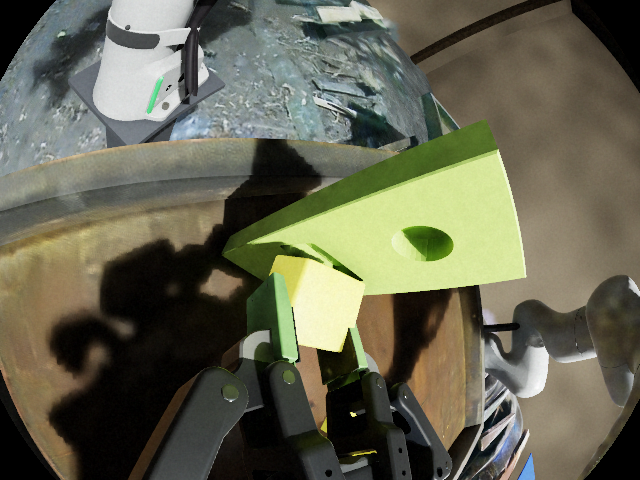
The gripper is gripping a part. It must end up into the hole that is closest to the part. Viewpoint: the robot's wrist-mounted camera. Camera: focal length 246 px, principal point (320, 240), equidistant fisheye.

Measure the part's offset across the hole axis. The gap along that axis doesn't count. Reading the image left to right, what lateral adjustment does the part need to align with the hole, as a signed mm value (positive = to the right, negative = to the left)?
-0.8 mm

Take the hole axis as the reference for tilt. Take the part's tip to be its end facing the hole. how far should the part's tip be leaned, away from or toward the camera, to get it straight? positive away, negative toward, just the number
+12°

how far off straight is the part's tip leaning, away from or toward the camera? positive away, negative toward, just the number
-12°

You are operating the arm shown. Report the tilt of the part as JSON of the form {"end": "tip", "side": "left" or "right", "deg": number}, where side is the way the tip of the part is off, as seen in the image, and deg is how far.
{"end": "tip", "side": "left", "deg": 3}

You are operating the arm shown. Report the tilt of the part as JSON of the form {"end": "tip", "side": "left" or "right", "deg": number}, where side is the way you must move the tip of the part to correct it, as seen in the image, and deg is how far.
{"end": "tip", "side": "right", "deg": 3}

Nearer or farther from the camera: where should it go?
farther

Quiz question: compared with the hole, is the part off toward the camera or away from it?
Toward it

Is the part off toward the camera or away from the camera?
toward the camera
